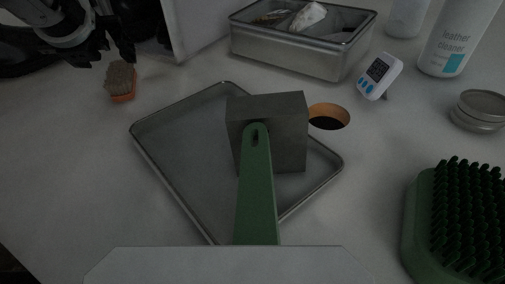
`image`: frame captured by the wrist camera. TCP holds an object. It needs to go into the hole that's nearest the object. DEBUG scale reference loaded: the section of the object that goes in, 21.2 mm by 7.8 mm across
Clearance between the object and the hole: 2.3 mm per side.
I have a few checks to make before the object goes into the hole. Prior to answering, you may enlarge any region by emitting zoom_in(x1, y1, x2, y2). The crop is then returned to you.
zoom_in(170, 80, 310, 220)
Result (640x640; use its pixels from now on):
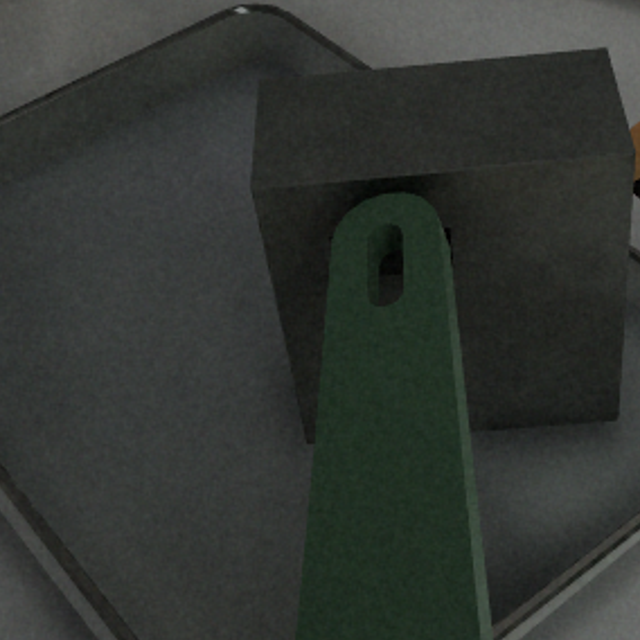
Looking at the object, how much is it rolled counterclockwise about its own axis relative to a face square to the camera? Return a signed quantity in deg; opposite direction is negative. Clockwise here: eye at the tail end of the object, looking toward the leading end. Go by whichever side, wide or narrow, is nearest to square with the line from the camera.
16
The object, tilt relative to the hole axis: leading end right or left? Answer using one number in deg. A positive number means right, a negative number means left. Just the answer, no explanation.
2
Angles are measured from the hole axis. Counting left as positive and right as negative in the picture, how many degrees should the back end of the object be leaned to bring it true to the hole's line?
-2°
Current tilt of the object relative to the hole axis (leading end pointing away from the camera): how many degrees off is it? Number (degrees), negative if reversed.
-5
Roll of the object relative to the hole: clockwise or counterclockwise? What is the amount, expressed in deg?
Counterclockwise, 11 degrees
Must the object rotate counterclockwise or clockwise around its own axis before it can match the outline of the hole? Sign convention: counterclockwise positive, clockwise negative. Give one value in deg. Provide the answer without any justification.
-11
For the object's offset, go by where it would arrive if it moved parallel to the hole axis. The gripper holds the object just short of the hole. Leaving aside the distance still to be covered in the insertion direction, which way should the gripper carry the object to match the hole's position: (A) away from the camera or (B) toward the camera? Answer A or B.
A
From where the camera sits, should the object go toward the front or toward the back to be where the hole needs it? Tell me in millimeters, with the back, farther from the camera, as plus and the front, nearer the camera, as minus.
+15 mm
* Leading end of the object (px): (390, 207)
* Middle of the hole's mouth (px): (389, 254)
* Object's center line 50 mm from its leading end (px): (391, 421)
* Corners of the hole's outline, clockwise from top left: (323, 237), (450, 226), (453, 270), (330, 280)
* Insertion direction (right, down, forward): [-0.02, -0.70, 0.71]
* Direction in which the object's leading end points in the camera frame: [0.00, -0.76, 0.65]
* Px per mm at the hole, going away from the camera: 3.6
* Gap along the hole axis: 2 mm
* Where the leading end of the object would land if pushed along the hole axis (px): (390, 199)
